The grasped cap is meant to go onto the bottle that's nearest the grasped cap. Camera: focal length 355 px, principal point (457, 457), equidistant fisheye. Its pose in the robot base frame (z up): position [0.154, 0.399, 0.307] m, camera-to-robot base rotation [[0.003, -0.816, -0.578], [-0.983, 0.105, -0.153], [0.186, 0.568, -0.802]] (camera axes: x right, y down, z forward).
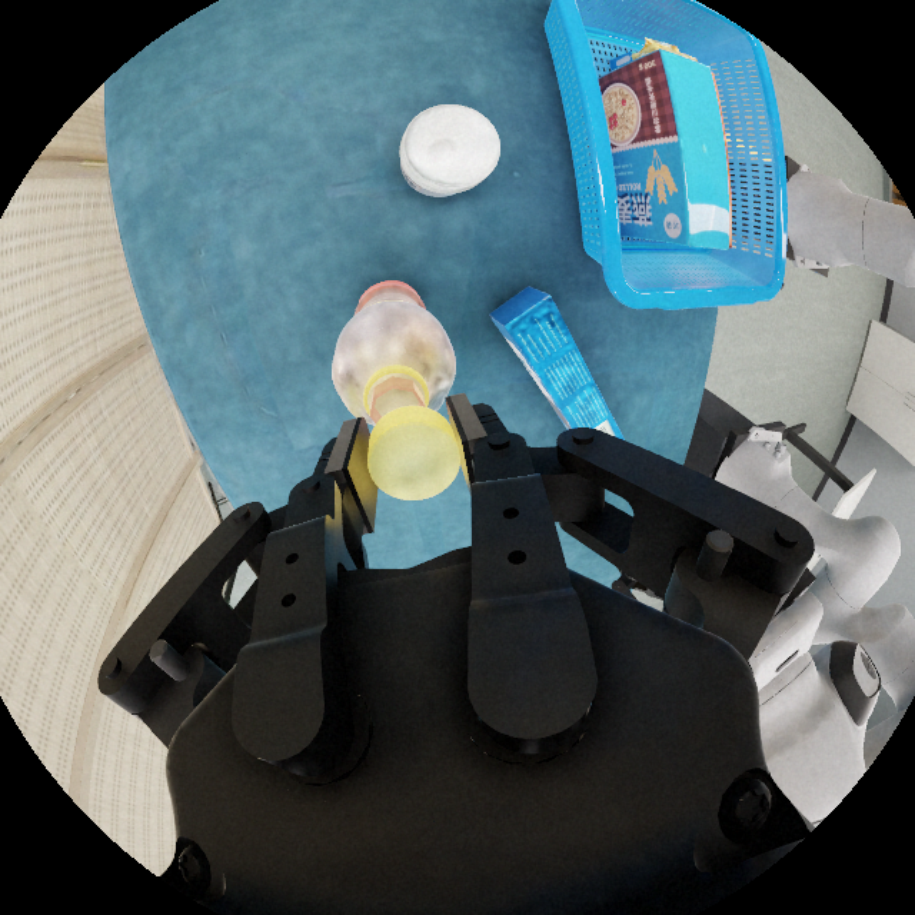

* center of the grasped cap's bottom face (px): (412, 443)
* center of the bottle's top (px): (397, 411)
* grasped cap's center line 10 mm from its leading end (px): (413, 458)
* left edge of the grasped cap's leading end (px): (369, 448)
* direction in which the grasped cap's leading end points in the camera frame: [-0.17, -0.52, 0.84]
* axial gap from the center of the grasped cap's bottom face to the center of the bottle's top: 31.8 mm
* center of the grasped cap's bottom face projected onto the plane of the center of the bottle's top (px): (406, 402)
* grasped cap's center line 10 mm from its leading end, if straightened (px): (414, 460)
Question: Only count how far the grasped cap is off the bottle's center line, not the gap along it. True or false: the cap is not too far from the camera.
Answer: True
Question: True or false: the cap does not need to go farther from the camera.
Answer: False
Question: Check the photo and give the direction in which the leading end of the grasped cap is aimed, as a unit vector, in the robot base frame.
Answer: [-0.06, -0.02, -1.00]
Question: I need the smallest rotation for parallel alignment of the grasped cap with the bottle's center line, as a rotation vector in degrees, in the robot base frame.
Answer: [1, -3, 0]
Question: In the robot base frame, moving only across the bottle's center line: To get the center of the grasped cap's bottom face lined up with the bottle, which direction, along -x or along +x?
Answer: -x
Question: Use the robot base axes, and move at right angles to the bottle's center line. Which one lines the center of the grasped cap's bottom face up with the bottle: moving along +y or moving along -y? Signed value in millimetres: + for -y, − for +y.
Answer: -4.0
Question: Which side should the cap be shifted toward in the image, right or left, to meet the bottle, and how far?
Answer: Left, 4.1 mm
